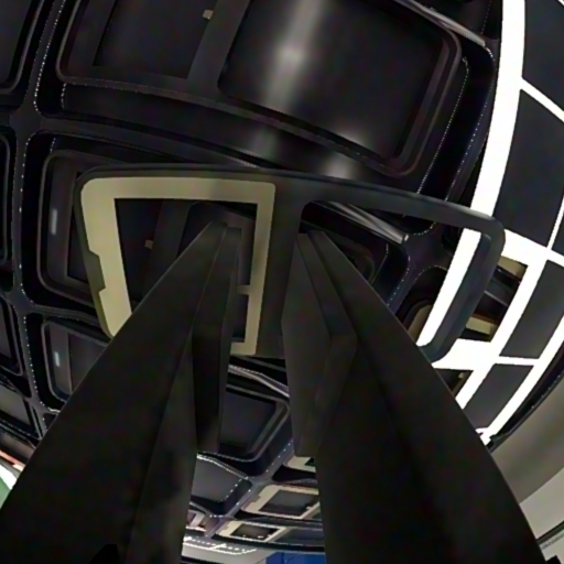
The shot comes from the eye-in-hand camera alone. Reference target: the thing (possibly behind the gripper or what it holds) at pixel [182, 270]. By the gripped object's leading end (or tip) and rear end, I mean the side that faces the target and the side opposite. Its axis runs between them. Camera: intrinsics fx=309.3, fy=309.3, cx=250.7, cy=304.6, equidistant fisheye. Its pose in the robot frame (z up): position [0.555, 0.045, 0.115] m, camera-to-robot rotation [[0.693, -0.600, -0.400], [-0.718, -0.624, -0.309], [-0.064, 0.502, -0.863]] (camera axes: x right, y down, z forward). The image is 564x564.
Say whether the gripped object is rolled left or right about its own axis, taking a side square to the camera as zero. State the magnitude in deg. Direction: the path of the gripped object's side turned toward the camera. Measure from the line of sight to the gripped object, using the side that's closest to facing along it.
Right, 18 degrees
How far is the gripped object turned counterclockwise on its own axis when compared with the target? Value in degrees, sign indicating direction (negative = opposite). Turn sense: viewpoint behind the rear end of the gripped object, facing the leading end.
15
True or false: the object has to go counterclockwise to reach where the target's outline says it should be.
False.
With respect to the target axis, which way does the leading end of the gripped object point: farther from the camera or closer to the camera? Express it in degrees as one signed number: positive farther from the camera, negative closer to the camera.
-6
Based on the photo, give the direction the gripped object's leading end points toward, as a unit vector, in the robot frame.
[0.07, 0.11, -0.99]
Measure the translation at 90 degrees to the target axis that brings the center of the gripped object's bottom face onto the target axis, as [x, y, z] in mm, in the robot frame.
[-25.3, 19.8, 0.0]
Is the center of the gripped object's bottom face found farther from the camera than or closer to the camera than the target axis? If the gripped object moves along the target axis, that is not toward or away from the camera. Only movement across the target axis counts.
Closer
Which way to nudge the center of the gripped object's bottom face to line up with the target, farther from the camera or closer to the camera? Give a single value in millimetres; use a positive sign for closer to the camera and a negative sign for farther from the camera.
-12.6
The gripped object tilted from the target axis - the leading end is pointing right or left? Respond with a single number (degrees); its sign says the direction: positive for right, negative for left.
-4
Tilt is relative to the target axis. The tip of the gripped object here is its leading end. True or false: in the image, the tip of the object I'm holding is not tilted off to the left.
False
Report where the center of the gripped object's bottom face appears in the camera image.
(298, 274)
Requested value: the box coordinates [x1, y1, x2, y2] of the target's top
[36, 145, 387, 381]
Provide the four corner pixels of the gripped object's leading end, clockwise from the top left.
(78, 166), (503, 218), (436, 354), (110, 330)
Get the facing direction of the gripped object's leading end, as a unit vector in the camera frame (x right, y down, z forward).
[0.03, -0.61, 0.79]
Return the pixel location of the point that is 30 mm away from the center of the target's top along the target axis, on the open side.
(145, 329)
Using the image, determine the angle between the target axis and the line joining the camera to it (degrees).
29 degrees
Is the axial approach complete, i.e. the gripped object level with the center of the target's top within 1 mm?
No
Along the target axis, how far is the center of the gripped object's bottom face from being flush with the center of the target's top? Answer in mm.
10.9 mm
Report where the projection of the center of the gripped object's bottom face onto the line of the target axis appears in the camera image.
(171, 287)
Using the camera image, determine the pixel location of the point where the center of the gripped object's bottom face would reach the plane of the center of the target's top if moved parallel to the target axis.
(295, 257)
